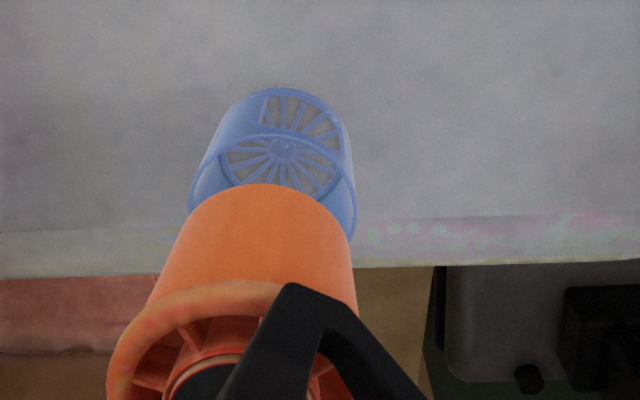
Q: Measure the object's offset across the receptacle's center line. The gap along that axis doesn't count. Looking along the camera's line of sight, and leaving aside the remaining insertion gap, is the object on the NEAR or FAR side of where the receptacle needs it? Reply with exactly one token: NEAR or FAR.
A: NEAR
